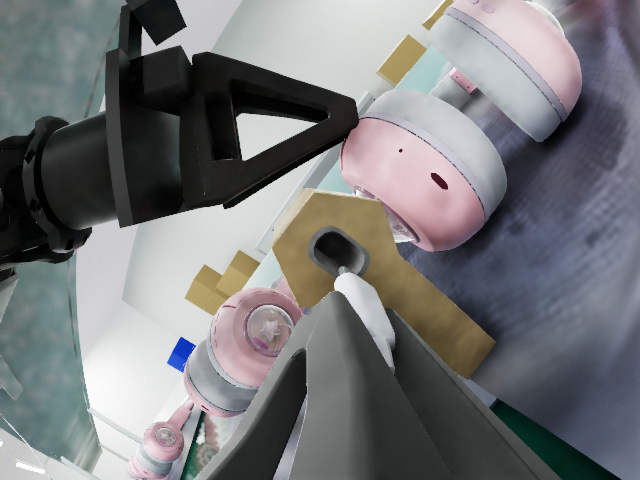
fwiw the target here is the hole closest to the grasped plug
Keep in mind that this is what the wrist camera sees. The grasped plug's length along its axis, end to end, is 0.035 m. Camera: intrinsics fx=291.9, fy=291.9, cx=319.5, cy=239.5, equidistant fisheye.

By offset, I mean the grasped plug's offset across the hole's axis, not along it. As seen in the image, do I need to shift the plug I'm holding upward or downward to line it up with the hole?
upward
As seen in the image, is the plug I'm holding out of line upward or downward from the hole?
downward
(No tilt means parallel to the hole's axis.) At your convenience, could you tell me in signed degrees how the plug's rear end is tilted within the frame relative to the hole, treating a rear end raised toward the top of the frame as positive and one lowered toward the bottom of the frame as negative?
-11.0°
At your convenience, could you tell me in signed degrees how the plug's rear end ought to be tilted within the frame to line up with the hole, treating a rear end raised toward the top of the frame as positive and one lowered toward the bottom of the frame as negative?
+11.0°
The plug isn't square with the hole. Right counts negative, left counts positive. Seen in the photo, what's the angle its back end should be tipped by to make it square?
-2.5°
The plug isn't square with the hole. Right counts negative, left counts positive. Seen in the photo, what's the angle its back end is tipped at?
2.5°
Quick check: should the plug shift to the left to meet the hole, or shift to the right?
It should shift to the left.
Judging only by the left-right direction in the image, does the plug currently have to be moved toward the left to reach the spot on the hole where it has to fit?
Yes
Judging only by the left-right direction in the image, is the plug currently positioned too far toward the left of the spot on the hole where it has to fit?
No
